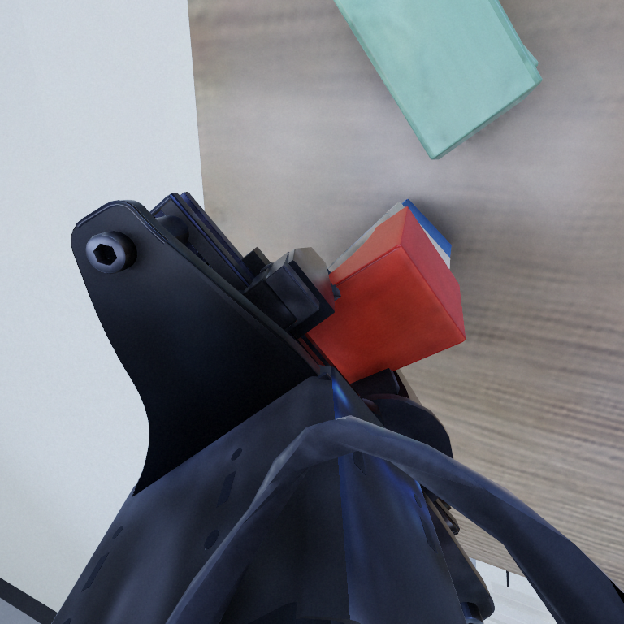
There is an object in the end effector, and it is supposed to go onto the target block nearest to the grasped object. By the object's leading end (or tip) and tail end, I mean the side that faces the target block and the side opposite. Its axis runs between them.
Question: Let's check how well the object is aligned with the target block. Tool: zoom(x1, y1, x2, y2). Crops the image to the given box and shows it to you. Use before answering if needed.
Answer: zoom(190, 110, 530, 450)
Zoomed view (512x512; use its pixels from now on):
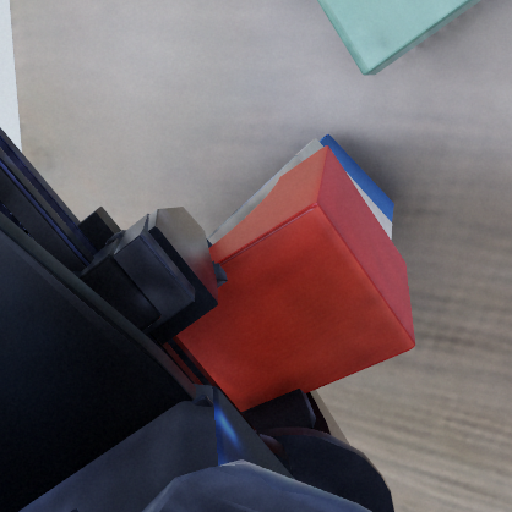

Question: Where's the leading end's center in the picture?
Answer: [245, 277]

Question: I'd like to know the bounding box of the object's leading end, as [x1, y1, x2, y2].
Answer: [110, 143, 409, 374]

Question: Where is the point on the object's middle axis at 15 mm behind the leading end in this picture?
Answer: [231, 313]

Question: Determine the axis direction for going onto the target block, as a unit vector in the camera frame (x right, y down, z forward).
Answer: [0.36, -0.37, 0.86]

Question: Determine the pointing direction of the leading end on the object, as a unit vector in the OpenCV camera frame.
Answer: [0.27, -0.52, 0.81]

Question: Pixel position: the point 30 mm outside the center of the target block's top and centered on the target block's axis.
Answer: [198, 347]

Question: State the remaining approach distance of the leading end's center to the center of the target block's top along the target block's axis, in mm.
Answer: 6 mm

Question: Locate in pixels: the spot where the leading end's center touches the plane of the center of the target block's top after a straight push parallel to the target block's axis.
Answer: [252, 269]

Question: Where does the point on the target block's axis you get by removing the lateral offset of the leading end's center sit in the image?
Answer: [234, 301]

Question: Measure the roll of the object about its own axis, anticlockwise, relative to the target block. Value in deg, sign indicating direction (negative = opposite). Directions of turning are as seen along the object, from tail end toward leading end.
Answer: -9

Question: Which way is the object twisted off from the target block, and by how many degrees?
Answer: Clockwise, 9°

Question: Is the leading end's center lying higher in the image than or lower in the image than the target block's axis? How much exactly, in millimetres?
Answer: 6 mm higher

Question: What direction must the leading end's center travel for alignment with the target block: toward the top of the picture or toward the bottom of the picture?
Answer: Down

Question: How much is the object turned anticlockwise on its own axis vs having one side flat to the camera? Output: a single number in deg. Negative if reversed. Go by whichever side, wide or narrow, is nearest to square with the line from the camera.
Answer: -35

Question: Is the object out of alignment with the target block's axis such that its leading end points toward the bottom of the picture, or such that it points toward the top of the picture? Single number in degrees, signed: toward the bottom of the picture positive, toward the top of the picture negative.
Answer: -9

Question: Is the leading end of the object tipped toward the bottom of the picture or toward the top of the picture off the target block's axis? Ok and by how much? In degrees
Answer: 9° up

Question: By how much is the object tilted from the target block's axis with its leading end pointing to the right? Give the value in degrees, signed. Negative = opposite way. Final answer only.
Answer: -5

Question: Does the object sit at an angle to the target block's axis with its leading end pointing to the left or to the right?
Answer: Left

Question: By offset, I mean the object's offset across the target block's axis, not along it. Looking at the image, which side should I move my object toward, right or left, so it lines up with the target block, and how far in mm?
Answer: Left, 2 mm

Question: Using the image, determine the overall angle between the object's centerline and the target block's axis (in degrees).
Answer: 10
